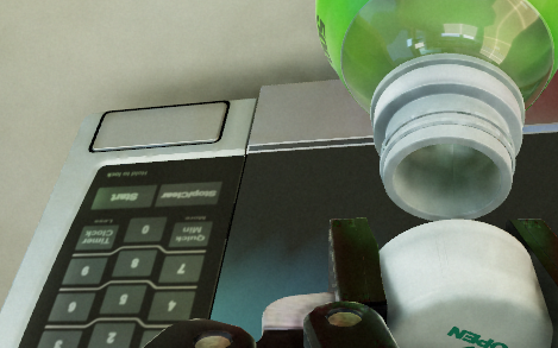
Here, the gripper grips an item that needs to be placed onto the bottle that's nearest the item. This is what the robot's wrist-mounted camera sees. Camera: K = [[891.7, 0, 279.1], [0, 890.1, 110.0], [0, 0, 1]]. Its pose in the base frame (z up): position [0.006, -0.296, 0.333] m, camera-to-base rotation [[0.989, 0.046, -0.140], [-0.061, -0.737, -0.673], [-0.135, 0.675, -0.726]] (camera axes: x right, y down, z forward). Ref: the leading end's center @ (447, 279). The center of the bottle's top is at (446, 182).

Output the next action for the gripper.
Tilt the item's tail end 8.8 degrees left and 7.2 degrees farther from the camera, pivoting on its leading end. Shift the item 2.0 mm farther from the camera. Then push it straight on.
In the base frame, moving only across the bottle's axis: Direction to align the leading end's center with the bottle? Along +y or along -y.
-y
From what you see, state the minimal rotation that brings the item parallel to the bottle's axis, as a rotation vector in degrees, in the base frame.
[8, -8, 0]
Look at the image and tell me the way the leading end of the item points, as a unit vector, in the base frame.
[-0.14, -0.13, -0.98]
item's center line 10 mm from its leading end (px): (456, 322)
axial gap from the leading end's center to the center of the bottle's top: 25.3 mm
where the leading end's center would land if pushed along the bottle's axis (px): (447, 175)
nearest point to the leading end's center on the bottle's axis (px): (447, 286)
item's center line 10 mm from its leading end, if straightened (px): (447, 327)
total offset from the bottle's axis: 2.0 mm
